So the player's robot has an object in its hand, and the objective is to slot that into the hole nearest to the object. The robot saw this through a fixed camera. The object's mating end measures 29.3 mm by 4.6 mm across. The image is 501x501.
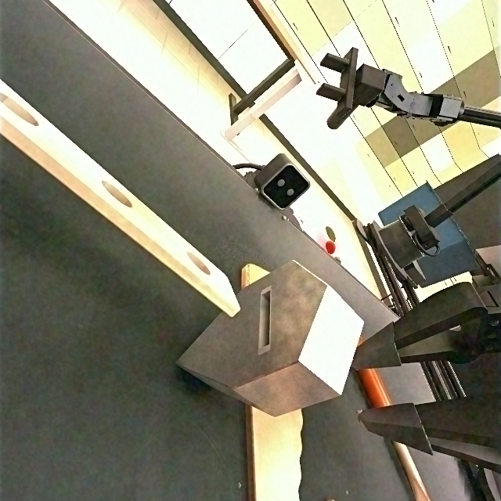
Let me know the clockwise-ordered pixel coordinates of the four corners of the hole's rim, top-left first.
x=261, y=294, x=270, y=289, x=269, y=344, x=259, y=348
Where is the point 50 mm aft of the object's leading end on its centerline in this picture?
x=131, y=214
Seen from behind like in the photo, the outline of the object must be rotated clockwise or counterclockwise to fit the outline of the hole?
clockwise
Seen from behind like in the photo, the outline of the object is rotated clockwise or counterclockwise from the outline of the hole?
counterclockwise
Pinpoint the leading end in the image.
x=230, y=296
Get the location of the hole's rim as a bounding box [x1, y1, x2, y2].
[259, 289, 270, 348]
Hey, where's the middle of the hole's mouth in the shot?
x=265, y=317
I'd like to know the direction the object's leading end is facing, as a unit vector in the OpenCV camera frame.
[0.64, 0.62, 0.45]
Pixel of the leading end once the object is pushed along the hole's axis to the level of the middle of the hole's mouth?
x=259, y=320
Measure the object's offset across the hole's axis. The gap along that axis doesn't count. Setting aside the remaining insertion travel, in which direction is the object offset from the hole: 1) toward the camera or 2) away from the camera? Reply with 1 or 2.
2
